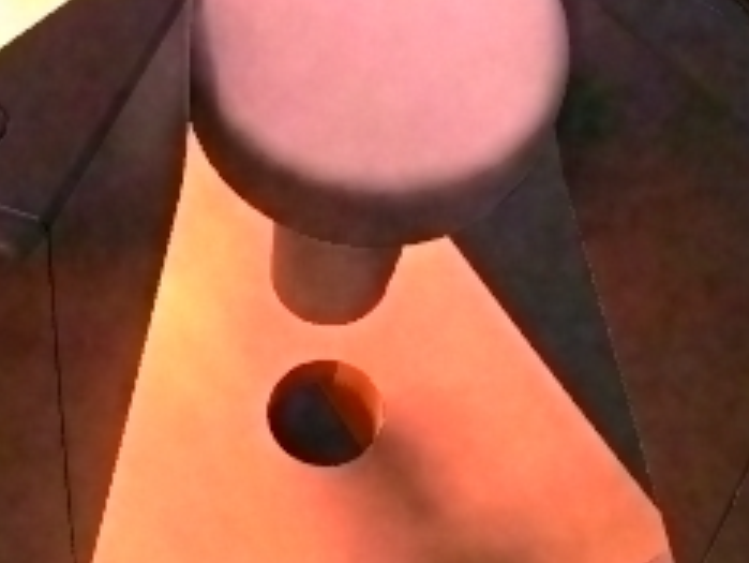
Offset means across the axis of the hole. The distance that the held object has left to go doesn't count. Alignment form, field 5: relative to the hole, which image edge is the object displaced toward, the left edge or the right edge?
Left edge
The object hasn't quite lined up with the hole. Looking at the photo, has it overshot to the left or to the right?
It has overshot to the left.
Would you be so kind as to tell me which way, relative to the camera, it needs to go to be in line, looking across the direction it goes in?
Toward the camera
